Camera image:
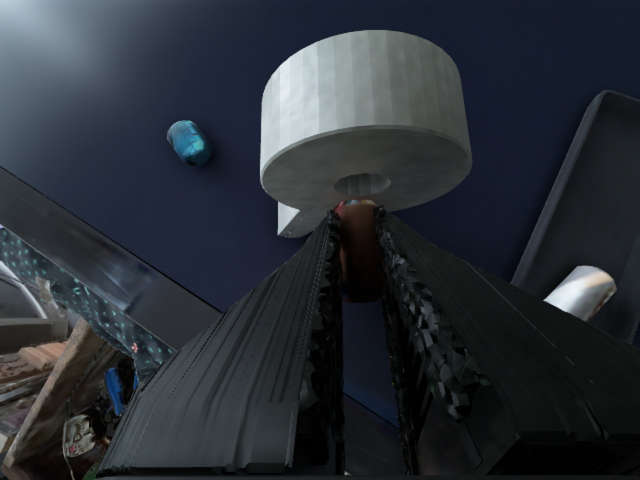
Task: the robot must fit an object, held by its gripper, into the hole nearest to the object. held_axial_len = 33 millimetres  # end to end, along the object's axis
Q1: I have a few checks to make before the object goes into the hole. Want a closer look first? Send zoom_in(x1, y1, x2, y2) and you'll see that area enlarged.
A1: zoom_in(280, 130, 470, 320)
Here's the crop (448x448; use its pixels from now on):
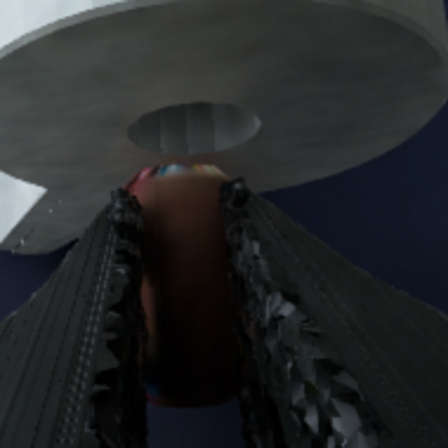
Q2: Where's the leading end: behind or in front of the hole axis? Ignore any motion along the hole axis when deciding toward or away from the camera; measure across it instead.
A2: behind
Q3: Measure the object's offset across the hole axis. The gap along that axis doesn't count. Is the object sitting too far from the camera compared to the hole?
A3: Yes
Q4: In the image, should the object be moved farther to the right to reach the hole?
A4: Yes
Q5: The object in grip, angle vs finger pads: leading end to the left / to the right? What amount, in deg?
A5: 0°
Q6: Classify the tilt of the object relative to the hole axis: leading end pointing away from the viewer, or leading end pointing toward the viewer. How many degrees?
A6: toward, 11°
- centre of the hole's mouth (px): x=193, y=130
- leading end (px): x=176, y=170
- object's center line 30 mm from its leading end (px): x=187, y=380
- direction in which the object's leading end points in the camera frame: [-0.05, -1.00, 0.04]
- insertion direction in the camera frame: [-0.02, -0.97, 0.23]
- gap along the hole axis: 2 mm
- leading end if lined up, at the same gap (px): x=194, y=146
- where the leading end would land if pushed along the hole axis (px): x=175, y=156
